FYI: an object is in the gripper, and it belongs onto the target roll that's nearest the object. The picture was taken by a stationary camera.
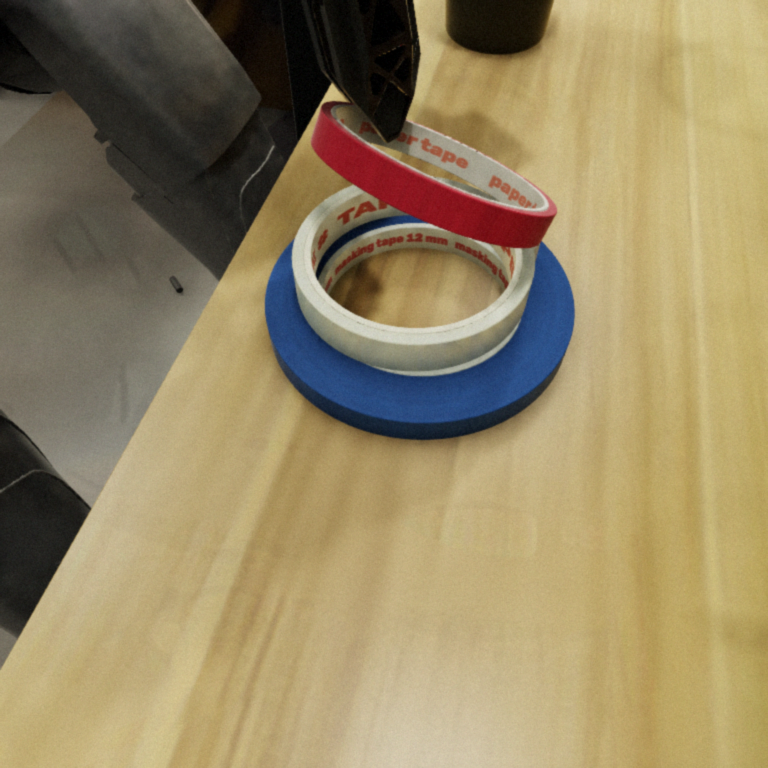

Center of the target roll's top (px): (416, 249)
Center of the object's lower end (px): (428, 187)
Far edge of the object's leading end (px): (415, 155)
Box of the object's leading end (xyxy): [311, 132, 540, 249]
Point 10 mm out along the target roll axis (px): (417, 227)
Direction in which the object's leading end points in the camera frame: [-0.37, 0.78, 0.50]
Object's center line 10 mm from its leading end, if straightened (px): (430, 162)
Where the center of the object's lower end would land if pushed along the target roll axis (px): (425, 238)
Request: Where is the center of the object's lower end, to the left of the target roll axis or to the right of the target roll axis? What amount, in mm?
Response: Right, 3.0 mm
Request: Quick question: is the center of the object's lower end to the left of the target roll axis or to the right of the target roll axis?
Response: Right
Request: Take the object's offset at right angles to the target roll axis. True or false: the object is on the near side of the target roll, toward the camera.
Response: False
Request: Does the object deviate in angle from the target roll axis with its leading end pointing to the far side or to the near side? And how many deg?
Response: Near side, 23°
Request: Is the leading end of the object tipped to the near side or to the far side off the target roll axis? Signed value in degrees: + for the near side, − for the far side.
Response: 23
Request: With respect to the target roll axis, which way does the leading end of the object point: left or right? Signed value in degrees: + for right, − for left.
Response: -20
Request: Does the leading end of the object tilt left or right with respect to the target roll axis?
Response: Left
